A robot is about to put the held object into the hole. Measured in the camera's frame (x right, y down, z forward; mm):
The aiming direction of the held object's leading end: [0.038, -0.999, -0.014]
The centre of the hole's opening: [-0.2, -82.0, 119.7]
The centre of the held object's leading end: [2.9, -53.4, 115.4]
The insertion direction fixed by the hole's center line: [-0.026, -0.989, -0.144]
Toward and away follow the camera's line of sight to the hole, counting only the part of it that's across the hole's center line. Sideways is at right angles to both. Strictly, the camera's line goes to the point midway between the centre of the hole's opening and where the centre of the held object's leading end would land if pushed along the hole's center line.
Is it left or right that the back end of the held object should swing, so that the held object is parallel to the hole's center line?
right

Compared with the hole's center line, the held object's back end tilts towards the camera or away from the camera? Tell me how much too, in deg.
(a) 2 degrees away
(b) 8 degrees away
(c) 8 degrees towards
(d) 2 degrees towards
c

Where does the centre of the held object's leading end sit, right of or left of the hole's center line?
right

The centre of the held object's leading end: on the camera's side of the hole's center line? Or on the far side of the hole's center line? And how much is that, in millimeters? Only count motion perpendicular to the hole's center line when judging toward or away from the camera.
camera's side, 8.3 mm
